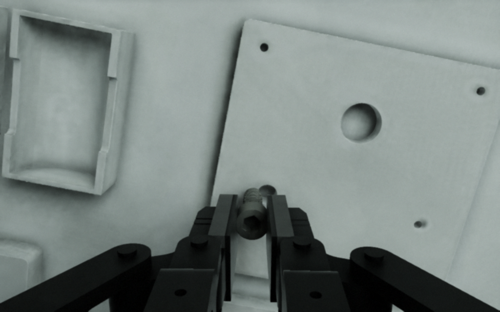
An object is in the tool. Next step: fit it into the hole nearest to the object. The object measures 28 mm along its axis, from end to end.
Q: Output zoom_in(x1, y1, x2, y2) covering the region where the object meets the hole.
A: zoom_in(190, 150, 290, 250)
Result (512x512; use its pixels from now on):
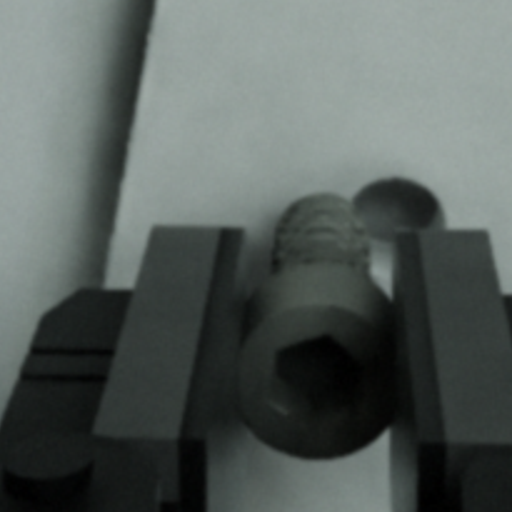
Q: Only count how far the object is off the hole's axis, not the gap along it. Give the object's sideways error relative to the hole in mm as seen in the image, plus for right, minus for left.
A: -6.0 mm
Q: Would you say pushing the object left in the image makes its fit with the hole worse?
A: Yes
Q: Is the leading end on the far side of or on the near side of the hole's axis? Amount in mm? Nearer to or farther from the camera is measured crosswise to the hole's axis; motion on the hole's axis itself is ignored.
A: 0.6 mm to the near side
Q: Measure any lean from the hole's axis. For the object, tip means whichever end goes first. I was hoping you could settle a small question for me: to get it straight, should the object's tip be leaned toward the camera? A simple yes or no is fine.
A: No
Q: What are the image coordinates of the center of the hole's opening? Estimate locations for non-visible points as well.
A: x=393, y=228
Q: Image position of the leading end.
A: x=322, y=237
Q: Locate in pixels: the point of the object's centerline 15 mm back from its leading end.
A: x=320, y=310
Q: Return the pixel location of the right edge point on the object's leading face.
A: x=370, y=235
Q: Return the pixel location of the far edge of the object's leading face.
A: x=325, y=282
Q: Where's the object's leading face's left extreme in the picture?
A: x=274, y=239
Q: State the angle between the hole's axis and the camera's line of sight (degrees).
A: 18
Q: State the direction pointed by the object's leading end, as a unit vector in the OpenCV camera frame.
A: [0.02, -0.28, 0.96]
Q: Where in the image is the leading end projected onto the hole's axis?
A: x=395, y=240
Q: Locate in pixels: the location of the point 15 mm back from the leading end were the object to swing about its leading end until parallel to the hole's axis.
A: x=322, y=300
